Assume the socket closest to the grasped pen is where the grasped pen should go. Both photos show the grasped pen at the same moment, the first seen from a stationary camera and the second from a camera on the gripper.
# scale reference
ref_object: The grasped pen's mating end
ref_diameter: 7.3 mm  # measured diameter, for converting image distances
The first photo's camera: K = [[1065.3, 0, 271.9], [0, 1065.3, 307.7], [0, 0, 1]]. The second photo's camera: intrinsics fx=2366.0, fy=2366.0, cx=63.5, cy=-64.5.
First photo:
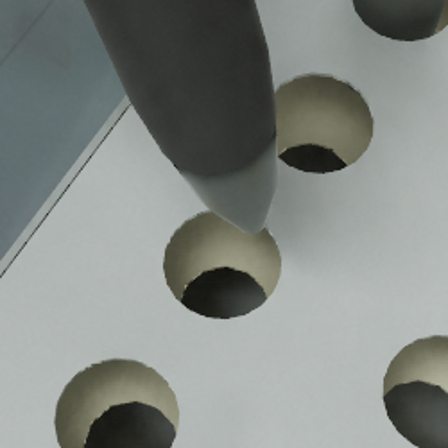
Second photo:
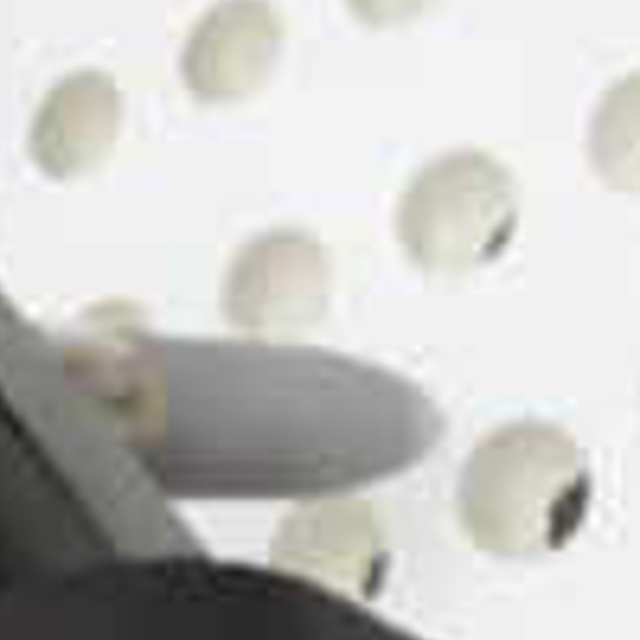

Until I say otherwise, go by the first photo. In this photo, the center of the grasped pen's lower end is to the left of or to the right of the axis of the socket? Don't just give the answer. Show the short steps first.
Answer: Leading end at (252, 222), socket at (222, 262)
Gap along the axis ≈ 11.7 mm
Pushed straight in, it lands at (250, 268)
Its miss has a component of 28.7 px to the right
Scale that way ≈ 9.93 px/mm
Offset = 28.7 / 9.93 = 2.9 mm
So: Right
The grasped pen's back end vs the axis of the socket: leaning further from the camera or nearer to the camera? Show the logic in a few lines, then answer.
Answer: Leading end at (252, 222)
20 mm back along its center line: (202, 83)
If it were straight, that would be at (257, 114)
The difference has a component of 35.2 px further from the camera
At about 12.14 px/mm, that's 35.2 / 12.14 = 2.9 mm
Its back end leans asin(2.9 / 20) = 8° that way, so its leading end points nearer to the camera
So: Further
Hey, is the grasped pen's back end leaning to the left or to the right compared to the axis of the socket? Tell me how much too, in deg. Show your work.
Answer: Leading end at (252, 222)
20 mm back along its center line: (202, 83)
If it were straight, that would be at (257, 114)
The difference has a component of 55.7 px to the left
At about 13.69 px/mm, that's 55.7 / 13.69 = 4.1 mm
Its back end leans asin(4.1 / 20) = 12° that way, so its leading end points to the right
So: 12° left
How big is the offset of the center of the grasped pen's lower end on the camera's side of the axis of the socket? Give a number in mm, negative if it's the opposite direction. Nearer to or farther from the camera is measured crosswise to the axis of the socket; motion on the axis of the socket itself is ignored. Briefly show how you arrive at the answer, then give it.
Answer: The first photo: leading end at (252, 222), socket at (222, 262)
The second photo: leading end at (435, 424), socket at (522, 489)
Let g be the gap along the axis, d the offset away from the first photo's camera, and s the offset to the right in the first photo
s ≈ 2.9 mm
In the first photo it looks 3.5 mm out along the axis: 0.35 g + 0.93 d - 0.04 s = 3.5
In the second photo it looks 8.1 mm out along the axis: 0.49 g + 0.22 d + 0.84 s = 8.1
Solving: g = 11.8 mm, d = -0.6 mm
So: 0.6
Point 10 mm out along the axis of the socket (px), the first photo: (221, 224)
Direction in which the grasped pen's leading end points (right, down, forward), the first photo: [0.17, 0.44, 0.88]
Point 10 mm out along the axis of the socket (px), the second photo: (465, 459)
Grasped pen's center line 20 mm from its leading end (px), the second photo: (317, 421)
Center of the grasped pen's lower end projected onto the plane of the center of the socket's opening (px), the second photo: (504, 461)
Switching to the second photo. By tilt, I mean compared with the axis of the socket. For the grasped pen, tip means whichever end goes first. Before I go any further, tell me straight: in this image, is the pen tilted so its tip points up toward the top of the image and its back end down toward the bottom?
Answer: Yes
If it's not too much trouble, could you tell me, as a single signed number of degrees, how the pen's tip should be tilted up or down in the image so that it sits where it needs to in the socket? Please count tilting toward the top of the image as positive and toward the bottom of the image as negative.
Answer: -11°
